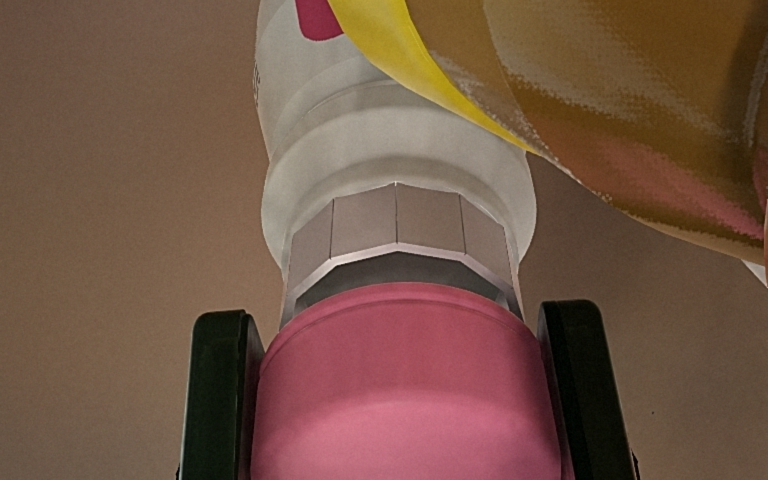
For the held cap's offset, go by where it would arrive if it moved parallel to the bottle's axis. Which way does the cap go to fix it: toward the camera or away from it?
Toward the camera, 5.8 mm.
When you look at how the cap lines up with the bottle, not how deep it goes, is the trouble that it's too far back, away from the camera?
Yes
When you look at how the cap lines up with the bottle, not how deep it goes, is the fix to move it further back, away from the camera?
No
